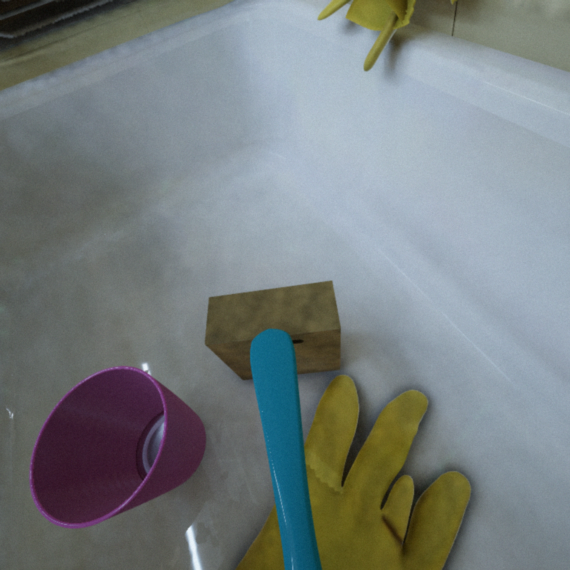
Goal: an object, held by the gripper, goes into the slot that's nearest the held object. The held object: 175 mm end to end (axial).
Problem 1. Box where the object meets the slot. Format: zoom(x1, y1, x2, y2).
zoom(150, 230, 430, 510)
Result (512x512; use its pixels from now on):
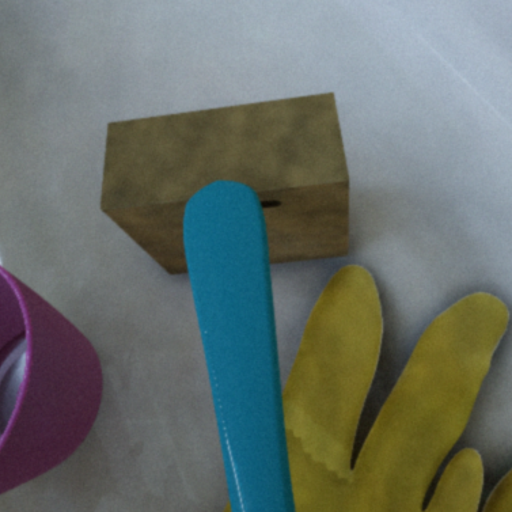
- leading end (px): (218, 184)
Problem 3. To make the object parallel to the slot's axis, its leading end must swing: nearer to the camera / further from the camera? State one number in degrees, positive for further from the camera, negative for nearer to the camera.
-13
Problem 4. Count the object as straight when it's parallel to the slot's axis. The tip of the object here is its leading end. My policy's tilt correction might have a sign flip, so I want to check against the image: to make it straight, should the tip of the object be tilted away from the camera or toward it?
The tip should be tilted toward the camera.
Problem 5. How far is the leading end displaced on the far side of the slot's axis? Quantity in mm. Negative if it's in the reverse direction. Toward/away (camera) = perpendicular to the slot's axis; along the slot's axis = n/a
-22.7
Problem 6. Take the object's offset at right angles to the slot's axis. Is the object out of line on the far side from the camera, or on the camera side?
On the camera side, 22.7 mm.
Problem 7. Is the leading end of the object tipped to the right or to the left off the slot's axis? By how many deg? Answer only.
5 degrees left
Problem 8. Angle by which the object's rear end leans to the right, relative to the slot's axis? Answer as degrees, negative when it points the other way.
5
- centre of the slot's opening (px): (245, 206)
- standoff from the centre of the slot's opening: 1.7 mm
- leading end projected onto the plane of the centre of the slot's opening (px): (218, 179)
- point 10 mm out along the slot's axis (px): (247, 235)
